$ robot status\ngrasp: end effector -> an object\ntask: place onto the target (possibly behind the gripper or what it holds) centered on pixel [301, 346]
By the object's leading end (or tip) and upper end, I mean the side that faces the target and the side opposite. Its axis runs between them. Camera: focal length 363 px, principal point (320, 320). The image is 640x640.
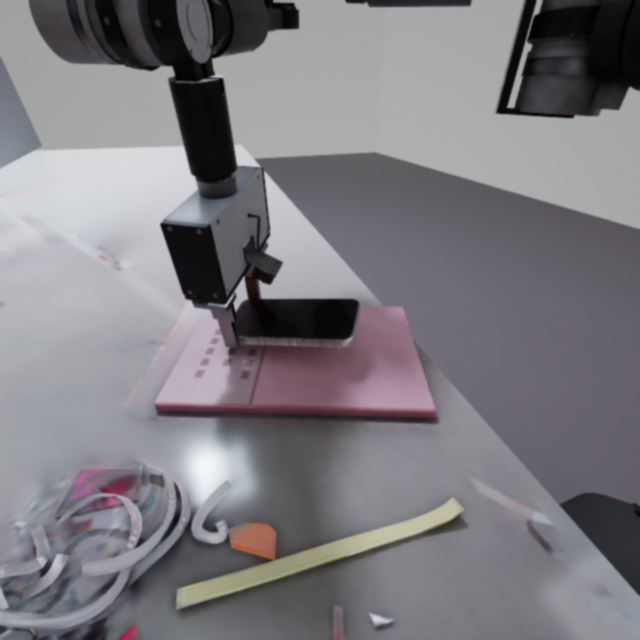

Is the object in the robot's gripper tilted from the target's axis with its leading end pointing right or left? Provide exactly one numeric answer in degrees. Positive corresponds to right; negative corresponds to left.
10
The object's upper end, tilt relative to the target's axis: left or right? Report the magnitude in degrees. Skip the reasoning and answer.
left, 10°
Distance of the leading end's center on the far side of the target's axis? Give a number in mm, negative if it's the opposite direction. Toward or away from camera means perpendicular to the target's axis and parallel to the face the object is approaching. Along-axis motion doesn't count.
12
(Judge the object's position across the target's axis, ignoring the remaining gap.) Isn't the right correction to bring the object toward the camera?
Yes
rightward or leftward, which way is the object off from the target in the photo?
leftward
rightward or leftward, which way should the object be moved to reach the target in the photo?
rightward
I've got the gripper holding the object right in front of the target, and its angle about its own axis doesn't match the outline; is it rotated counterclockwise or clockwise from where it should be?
It's rotated 11° clockwise from where it should be.
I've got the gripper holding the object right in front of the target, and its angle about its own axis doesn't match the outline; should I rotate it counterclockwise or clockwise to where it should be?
Rotate it 11° counterclockwise.
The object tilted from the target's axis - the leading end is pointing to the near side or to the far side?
far side
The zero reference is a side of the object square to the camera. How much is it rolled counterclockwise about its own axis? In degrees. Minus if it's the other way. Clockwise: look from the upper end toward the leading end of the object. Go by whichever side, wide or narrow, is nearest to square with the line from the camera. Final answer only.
-26
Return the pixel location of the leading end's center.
(293, 324)
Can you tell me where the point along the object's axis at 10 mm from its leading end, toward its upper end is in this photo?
(292, 318)
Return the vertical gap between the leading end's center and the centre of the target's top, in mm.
25 mm
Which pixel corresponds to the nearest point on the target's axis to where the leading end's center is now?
(300, 330)
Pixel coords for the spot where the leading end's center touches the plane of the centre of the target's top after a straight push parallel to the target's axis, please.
(294, 340)
